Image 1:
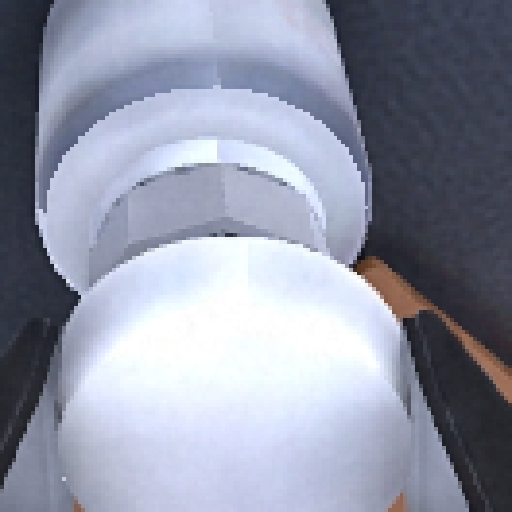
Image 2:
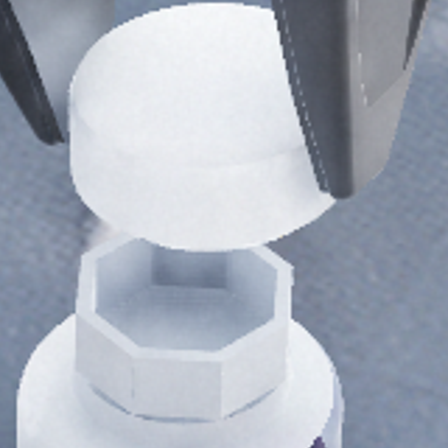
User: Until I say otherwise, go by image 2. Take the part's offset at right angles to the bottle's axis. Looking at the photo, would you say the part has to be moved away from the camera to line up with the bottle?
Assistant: No
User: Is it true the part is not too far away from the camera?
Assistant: No
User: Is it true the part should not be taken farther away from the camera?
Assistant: Yes
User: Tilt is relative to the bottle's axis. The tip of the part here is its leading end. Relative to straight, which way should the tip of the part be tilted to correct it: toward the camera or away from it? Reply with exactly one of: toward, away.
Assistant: away
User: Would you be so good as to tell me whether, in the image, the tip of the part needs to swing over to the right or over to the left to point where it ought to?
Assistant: It needs to swing 3° over to the left.
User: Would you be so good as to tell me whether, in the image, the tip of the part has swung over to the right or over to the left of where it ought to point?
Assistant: It has swung 3° over to the right.
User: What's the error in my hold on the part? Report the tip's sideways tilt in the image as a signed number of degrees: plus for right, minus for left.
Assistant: 3°
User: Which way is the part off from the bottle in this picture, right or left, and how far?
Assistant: Right, 2.4 mm
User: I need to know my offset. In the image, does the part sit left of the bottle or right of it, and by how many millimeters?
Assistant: Right of it, 2.4 mm
